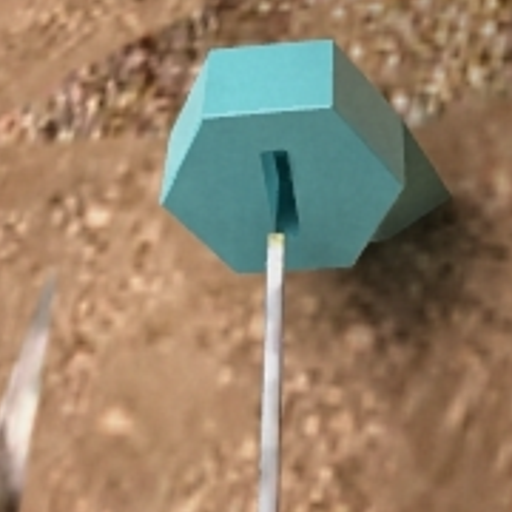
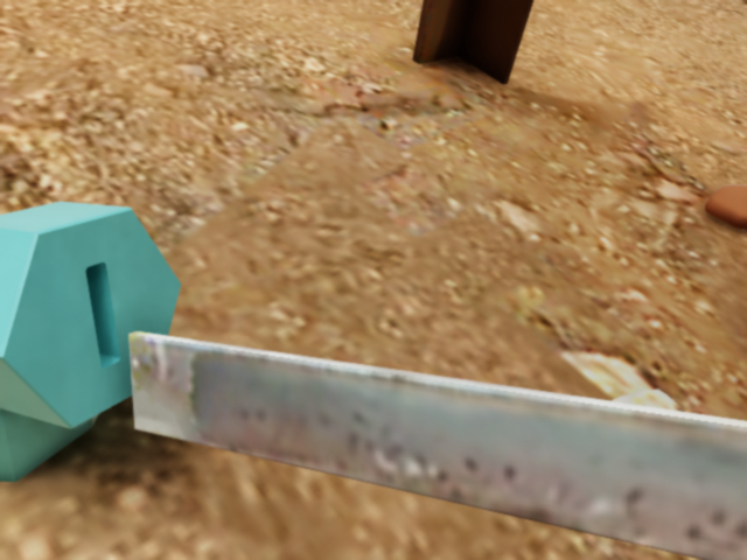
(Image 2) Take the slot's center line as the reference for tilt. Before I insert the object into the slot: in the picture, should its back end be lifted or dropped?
Dropped
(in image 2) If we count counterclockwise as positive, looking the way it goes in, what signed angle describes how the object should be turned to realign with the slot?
7°
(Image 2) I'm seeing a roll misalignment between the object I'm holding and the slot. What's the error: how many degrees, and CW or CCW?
7° CW
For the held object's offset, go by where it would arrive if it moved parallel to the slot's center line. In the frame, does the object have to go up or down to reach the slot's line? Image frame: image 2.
It has to go up in the frame.
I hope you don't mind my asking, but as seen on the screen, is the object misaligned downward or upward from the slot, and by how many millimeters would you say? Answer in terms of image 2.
Downward, 10.7 mm
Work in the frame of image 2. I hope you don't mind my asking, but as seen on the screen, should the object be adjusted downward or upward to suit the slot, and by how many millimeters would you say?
Upward, 10.7 mm
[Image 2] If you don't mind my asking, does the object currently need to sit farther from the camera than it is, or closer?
closer
